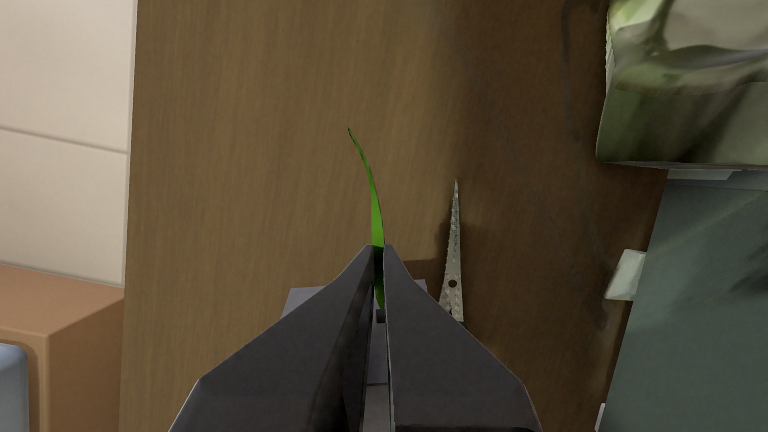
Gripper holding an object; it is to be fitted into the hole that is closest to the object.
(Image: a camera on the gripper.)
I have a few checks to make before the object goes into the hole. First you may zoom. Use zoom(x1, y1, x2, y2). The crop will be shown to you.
zoom(330, 240, 430, 340)
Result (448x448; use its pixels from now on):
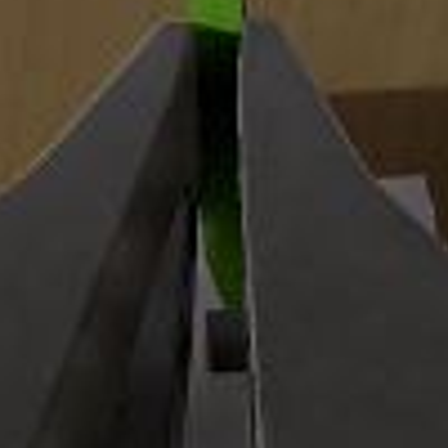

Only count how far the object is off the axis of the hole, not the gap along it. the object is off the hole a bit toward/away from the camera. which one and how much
away, 3.1 mm

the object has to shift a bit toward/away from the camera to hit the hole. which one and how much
toward, 3.1 mm

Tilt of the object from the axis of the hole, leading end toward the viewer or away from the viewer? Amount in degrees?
Away, 1°
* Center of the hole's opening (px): [261, 338]
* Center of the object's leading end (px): [235, 301]
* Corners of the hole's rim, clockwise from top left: [203, 310], [316, 303], [322, 367], [203, 374]
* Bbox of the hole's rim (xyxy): [203, 303, 322, 374]
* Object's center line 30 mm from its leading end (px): [215, 78]
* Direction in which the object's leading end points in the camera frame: [0.06, 0.84, 0.55]
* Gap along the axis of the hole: 2.1 mm
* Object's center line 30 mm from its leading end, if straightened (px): [211, 75]
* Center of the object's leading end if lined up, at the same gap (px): [260, 324]
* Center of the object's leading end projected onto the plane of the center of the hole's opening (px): [237, 315]
